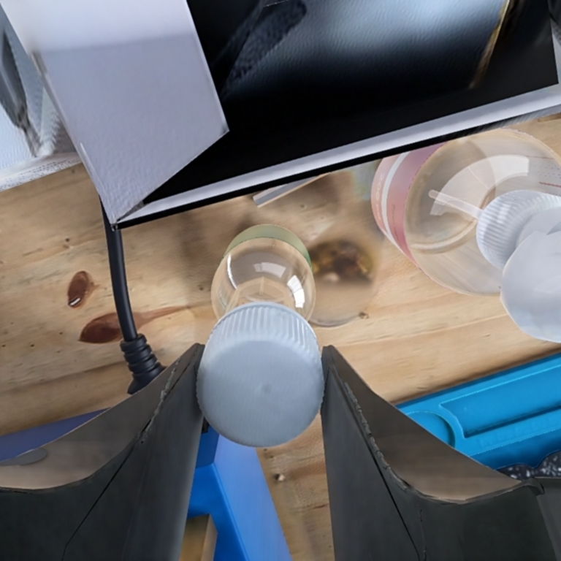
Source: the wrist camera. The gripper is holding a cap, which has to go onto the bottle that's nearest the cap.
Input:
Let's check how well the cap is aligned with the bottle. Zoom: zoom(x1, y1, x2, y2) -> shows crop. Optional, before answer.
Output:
zoom(120, 120, 390, 390)
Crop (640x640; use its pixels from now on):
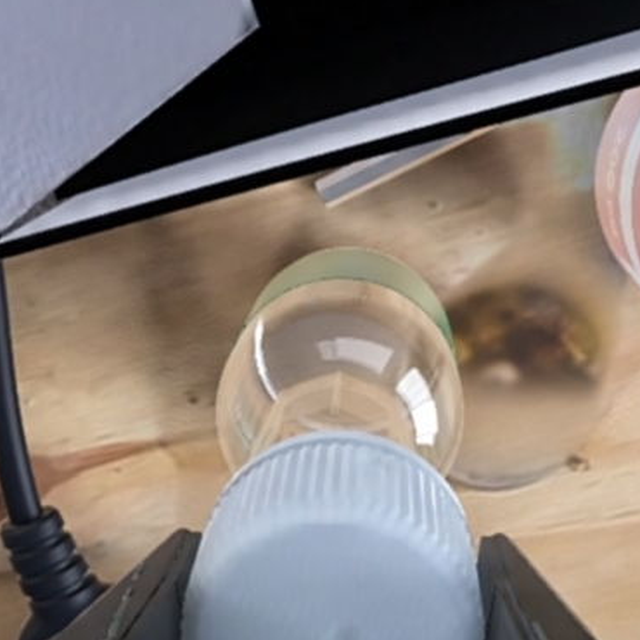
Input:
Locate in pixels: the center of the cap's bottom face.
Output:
[338, 557]
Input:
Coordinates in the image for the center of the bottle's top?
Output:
[329, 491]
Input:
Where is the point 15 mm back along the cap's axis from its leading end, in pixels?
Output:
[334, 612]
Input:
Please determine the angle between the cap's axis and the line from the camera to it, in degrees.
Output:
23
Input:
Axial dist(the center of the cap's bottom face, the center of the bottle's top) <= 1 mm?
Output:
no
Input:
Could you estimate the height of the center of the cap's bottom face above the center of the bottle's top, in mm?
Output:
38.6
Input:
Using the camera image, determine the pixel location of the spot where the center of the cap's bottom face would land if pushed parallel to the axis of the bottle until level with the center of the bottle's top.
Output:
[346, 454]
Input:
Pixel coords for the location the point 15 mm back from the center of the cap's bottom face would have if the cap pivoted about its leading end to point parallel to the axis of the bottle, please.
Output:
[333, 611]
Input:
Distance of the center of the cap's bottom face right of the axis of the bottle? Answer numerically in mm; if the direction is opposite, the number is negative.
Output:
2.0
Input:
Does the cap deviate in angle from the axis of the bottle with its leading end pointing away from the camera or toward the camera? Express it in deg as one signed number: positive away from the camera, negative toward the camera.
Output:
0
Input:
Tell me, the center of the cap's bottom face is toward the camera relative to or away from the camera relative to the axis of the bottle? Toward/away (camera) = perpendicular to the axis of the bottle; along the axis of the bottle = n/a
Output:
toward
